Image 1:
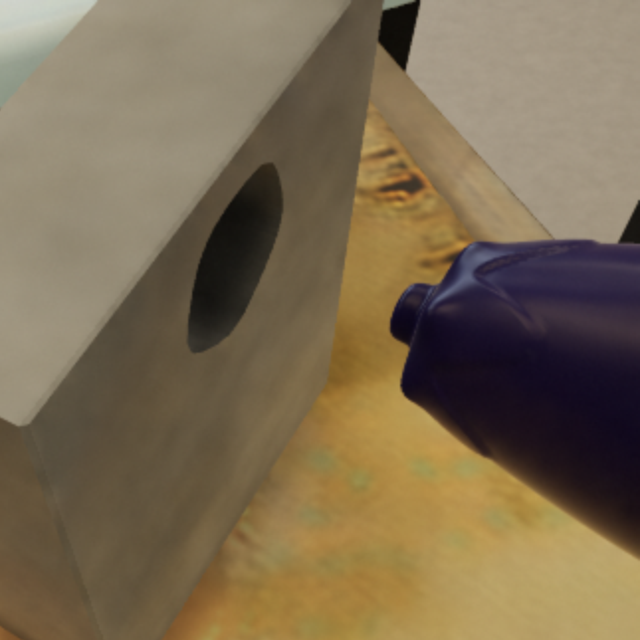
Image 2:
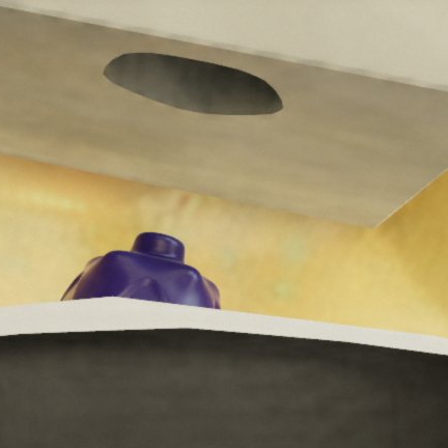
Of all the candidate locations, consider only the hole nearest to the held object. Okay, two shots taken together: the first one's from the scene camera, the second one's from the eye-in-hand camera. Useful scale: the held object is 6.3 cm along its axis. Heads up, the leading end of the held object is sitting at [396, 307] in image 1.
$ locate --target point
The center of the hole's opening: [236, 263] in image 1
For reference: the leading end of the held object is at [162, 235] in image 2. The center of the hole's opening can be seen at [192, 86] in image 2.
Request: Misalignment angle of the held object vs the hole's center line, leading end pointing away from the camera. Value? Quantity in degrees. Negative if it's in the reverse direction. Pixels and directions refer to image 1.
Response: 3

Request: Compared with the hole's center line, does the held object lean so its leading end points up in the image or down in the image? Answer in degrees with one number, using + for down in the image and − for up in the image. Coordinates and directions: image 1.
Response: 1

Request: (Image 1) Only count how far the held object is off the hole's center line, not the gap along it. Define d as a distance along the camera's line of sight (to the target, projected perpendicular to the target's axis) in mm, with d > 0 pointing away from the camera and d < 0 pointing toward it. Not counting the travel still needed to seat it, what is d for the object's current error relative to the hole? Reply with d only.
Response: -1.3

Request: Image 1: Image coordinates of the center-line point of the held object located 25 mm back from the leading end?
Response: [622, 381]

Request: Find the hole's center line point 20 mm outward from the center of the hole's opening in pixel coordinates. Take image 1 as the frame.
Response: [381, 314]

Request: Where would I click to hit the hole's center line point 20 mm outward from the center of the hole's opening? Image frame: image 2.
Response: [162, 226]

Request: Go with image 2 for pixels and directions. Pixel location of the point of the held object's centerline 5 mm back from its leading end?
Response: [154, 270]

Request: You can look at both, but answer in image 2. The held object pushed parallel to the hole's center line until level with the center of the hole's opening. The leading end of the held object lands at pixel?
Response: [194, 83]

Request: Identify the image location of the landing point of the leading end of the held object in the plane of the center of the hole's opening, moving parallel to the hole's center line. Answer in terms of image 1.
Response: [237, 252]
